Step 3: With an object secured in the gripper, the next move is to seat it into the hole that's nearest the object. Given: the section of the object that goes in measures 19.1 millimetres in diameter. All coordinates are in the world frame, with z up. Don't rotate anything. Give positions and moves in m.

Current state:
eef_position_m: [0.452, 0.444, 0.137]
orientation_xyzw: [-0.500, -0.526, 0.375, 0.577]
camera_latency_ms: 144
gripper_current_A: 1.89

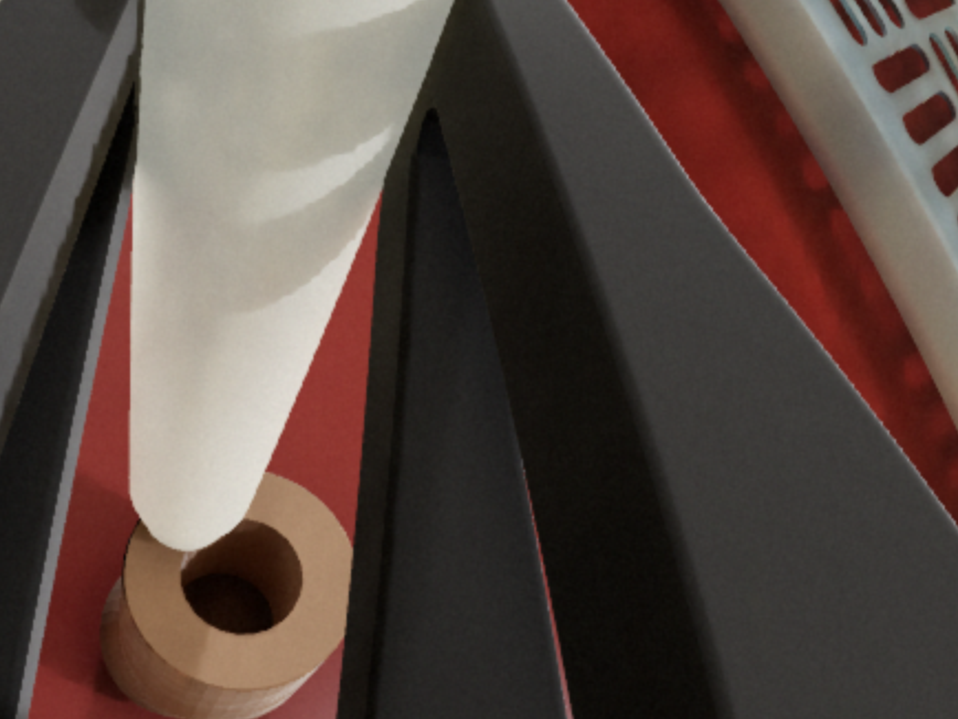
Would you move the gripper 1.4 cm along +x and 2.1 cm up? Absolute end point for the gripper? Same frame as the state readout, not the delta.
[0.466, 0.444, 0.158]
